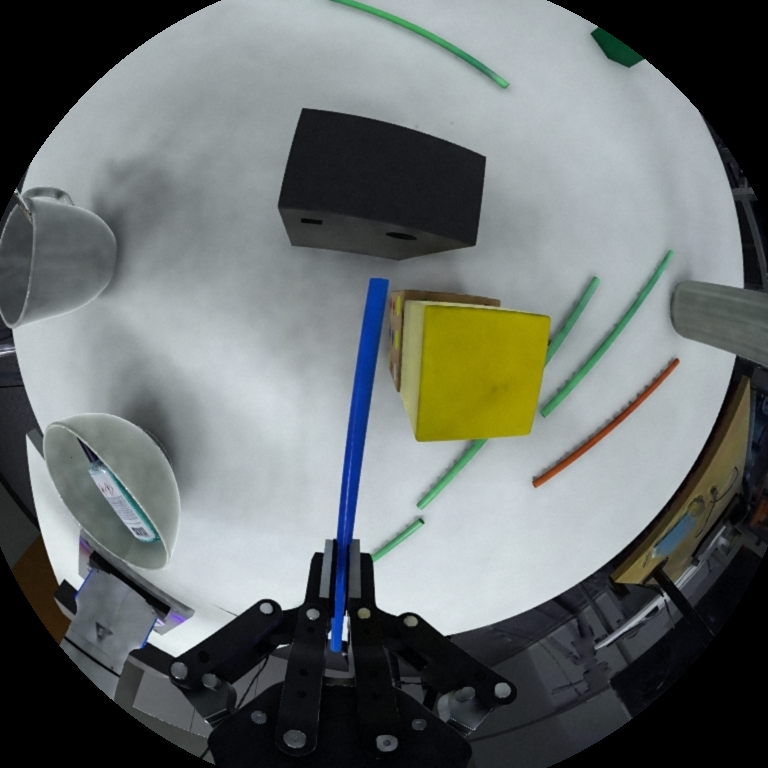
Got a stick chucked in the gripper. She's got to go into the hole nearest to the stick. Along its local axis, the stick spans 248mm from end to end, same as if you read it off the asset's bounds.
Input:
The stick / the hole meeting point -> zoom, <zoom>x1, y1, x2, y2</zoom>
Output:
<zoom>310, 200, 480, 370</zoom>
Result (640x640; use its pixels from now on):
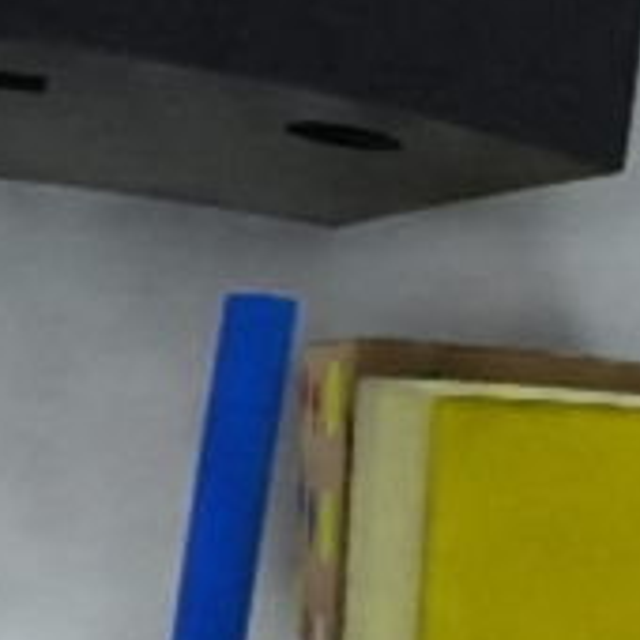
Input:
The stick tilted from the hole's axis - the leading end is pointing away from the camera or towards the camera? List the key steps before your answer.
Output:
If it were straight, the stick would be seen about 87° from end-on
It's seen about 79° from end-on
Its back end leans 87 - 79 = 8° towards the camera, so its leading end points away from the camera
Answer: away
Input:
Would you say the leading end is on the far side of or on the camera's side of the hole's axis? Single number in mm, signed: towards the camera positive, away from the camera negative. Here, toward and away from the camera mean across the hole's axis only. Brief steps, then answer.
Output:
Leading end at (261, 298), hole at (344, 136)
Gap along the axis ≈ 18.5 mm
Pushed straight in, it lands at (287, 133)
Its miss has a component of 5.1 px away from the camera
Scale that way ≈ 1.9 px/mm
Offset = 5.1 / 1.9 = 2.7 mm
Answer: -2.7
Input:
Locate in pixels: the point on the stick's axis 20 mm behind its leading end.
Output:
(235, 481)
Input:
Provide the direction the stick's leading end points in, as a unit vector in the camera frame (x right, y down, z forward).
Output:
[0.14, -0.98, -0.16]
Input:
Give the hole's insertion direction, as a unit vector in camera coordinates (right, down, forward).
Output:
[0.15, -0.94, -0.30]
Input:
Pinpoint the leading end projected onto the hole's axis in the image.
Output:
(317, 305)
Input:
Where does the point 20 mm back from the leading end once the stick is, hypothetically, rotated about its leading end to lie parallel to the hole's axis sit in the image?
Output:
(234, 480)
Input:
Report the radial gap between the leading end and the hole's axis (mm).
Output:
6.5
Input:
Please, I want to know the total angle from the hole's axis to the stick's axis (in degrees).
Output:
8
